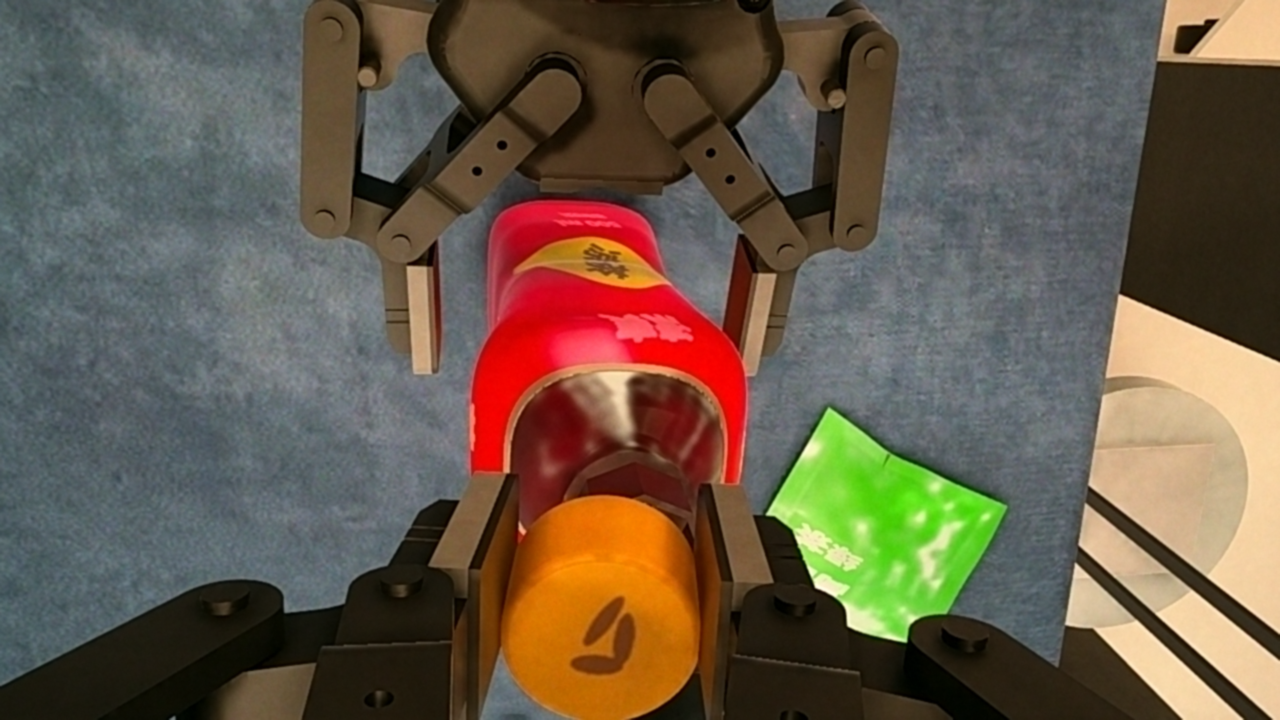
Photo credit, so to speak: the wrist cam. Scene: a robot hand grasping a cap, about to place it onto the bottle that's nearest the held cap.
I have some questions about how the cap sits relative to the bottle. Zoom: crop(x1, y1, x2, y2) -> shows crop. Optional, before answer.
crop(410, 370, 760, 720)
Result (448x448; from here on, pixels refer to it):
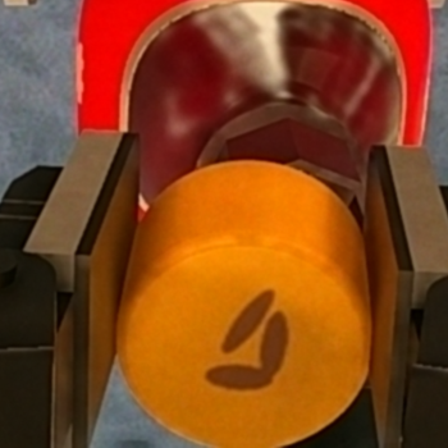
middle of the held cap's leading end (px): [248, 265]
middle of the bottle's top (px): [294, 241]
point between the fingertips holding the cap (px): [250, 231]
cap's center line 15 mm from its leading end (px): [245, 335]
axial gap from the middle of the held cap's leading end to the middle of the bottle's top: 12.9 mm
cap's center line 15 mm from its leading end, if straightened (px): [260, 332]
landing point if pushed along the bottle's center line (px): [240, 216]
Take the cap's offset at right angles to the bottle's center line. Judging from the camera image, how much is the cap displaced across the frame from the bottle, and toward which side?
6.7 mm toward the left
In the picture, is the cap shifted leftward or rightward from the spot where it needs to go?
It's shifted leftward.
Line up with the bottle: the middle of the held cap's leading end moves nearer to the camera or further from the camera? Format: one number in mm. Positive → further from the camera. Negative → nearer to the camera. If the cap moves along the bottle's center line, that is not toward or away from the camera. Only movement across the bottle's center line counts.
5.7
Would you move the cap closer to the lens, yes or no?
No
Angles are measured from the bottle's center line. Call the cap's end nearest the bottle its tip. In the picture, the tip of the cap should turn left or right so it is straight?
left
